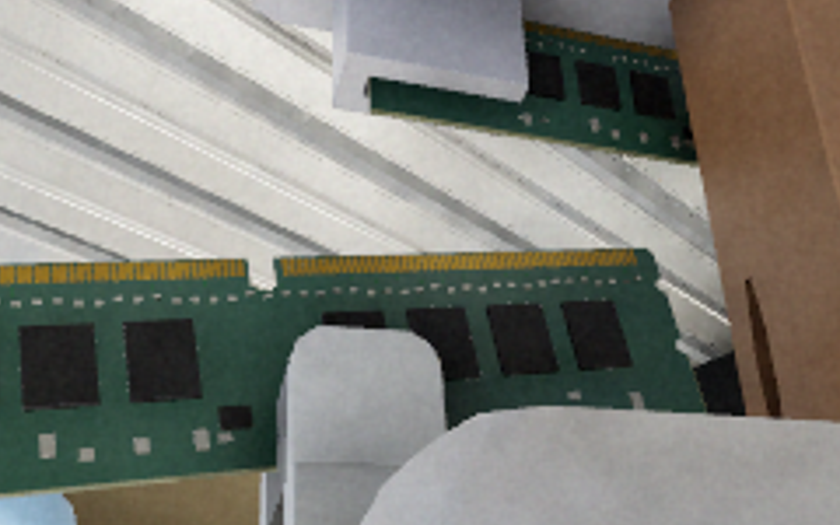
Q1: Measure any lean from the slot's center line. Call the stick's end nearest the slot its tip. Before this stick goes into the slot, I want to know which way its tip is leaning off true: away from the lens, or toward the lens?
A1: Away from the lens
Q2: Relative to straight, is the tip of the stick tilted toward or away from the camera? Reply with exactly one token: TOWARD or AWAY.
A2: AWAY
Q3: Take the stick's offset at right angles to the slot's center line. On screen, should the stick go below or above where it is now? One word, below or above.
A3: below
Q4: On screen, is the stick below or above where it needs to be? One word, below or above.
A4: above
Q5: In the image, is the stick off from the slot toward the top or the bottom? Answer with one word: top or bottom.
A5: top
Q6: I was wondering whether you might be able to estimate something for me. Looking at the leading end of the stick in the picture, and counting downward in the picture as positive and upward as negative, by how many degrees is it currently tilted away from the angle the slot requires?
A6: -8°
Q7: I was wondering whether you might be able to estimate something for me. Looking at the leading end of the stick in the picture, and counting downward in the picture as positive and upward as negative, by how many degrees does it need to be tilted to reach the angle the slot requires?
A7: +8°
